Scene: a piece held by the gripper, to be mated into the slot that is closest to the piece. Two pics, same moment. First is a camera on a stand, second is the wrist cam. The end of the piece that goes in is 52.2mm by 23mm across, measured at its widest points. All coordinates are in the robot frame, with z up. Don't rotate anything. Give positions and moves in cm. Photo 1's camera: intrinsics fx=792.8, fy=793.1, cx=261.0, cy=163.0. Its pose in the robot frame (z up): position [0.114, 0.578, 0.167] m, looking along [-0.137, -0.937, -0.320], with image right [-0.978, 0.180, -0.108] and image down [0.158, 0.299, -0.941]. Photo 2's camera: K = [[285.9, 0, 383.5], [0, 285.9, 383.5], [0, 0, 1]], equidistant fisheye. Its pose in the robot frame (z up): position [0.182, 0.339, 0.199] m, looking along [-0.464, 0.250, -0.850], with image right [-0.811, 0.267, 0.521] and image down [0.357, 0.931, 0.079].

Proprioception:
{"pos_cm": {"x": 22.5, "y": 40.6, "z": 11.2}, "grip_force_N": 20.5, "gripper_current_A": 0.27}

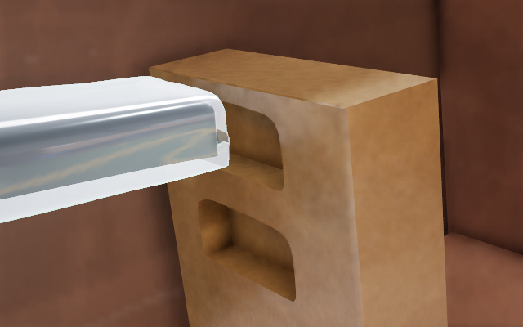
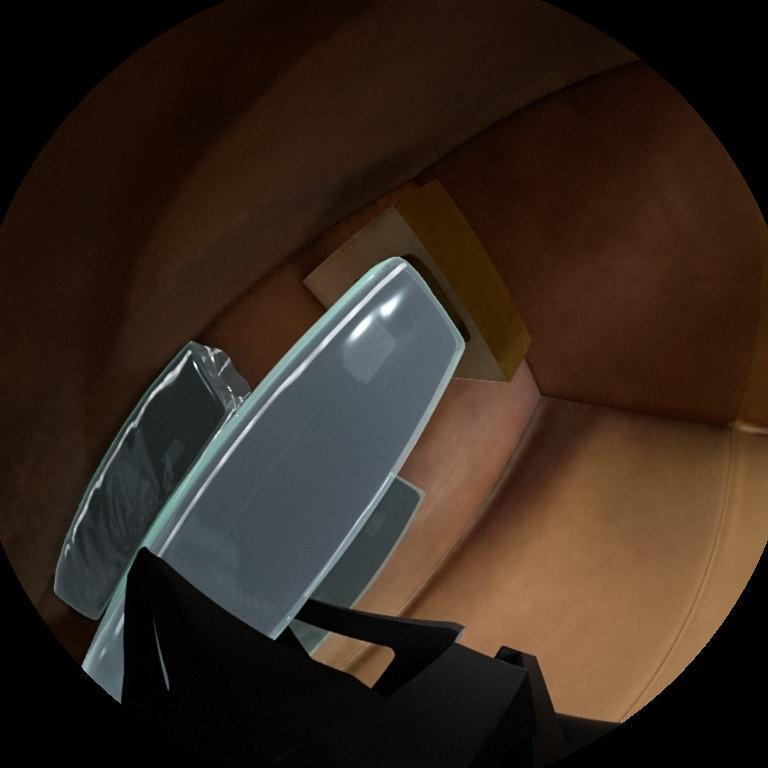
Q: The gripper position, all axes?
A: {"x": 22.5, "y": 40.6, "z": 11.2}
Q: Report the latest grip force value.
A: 20.5 N
